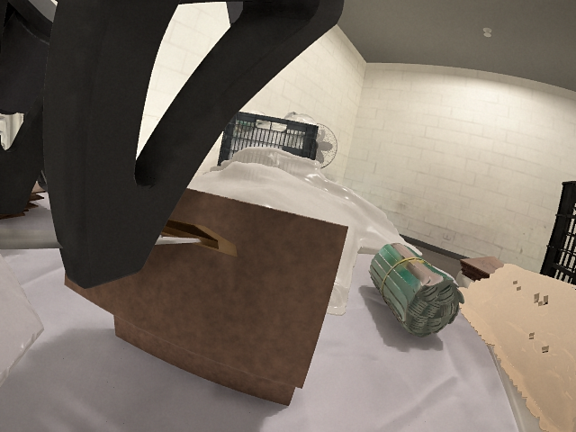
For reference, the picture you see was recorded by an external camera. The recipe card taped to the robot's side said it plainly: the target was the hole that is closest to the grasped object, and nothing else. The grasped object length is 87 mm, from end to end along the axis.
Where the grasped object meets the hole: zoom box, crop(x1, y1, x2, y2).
crop(0, 80, 320, 400)
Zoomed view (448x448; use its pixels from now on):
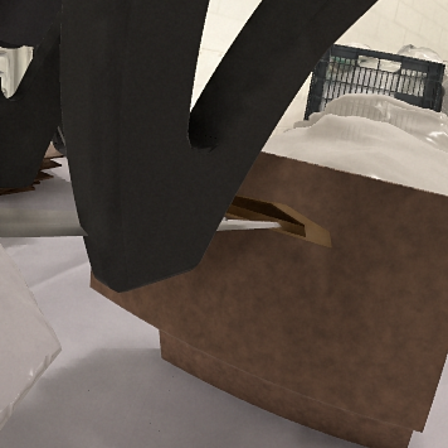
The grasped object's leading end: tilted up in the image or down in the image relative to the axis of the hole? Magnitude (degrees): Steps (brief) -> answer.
Leading end at [203, 219]
30 mm back along its center line: [101, 218]
If it were straight, that would be at [99, 220]
The difference has a component of 1.5 px up in the image
At about 6.43 px/mm, that's 1.5 / 6.43 = 0.2 mm
Its rear end leans asin(0.2 / 30) = 0° that way
So: 0°
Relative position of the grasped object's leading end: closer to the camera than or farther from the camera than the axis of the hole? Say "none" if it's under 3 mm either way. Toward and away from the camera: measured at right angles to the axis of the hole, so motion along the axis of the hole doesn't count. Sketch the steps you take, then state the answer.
Leading end at [203, 219], hole at [216, 198]
Gap along the axis ≈ 3.1 mm
Pushed straight in, it lands at [211, 219]
Its miss has a component of 4.4 px farther from the camera
Scale that way ≈ 3.48 px/mm
Offset = 4.4 / 3.48 = 1.3 mm
So: none
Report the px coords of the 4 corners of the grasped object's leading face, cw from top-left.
[147, 213], [274, 221], [274, 225], [147, 216]
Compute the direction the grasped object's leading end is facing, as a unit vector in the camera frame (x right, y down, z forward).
[0.10, 0.07, 0.99]
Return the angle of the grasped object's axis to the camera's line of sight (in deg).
35°
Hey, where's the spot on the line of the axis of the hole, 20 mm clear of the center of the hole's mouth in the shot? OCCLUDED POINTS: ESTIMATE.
[157, 193]
